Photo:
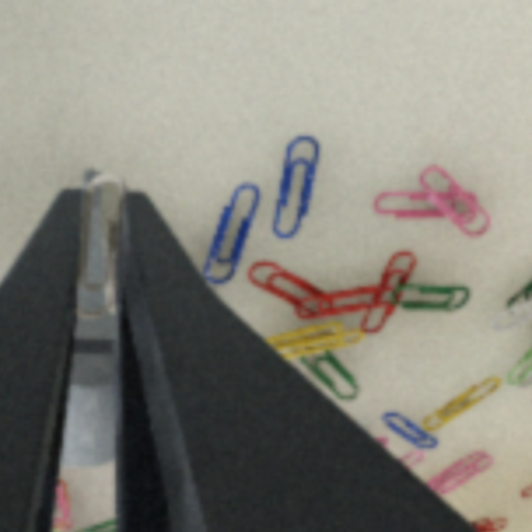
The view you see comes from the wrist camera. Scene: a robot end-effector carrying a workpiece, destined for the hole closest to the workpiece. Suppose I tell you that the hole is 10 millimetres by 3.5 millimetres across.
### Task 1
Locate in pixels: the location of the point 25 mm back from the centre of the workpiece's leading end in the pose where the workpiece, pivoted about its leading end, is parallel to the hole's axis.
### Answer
x=101, y=187
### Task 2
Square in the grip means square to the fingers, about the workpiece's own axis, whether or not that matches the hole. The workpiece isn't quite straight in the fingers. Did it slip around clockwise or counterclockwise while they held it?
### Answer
It slipped around counterclockwise, 15 degrees.
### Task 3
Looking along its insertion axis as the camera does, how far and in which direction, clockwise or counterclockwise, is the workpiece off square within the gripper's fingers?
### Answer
It's 15° counterclockwise off square in the fingers.
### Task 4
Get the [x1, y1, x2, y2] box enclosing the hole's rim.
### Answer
[58, 337, 119, 354]
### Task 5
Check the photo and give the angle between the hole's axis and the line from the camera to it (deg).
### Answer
45°
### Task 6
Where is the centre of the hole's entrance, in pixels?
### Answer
x=88, y=346
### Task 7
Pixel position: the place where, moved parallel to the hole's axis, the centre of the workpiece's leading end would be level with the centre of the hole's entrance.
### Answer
x=90, y=349
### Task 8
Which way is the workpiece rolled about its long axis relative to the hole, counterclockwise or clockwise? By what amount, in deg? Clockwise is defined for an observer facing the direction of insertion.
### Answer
counterclockwise, 15°
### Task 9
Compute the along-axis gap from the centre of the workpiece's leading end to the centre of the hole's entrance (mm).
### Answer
7.5 mm
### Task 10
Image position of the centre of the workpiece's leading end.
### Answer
x=92, y=316
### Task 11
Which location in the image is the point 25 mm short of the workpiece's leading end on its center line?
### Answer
x=102, y=187
